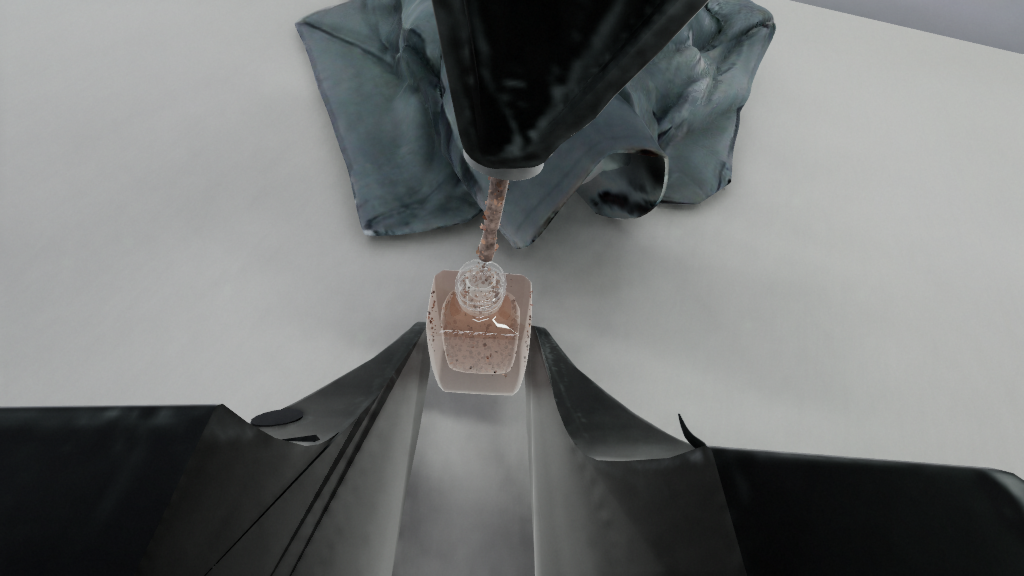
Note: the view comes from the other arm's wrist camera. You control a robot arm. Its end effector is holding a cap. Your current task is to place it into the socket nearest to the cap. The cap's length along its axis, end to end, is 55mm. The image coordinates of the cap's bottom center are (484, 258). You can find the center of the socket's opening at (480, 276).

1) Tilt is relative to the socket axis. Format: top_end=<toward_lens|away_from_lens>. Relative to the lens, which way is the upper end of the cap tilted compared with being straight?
top_end=away_from_lens
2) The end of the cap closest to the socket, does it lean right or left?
It leans left.
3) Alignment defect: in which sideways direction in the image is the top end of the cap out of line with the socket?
Right
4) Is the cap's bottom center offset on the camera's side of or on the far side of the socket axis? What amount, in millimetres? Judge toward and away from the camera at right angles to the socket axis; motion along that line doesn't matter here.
far side, 1 mm
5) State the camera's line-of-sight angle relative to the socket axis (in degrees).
36°
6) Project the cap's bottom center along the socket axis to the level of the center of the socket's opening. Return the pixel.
(483, 274)
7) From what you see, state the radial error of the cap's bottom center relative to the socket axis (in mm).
1 mm
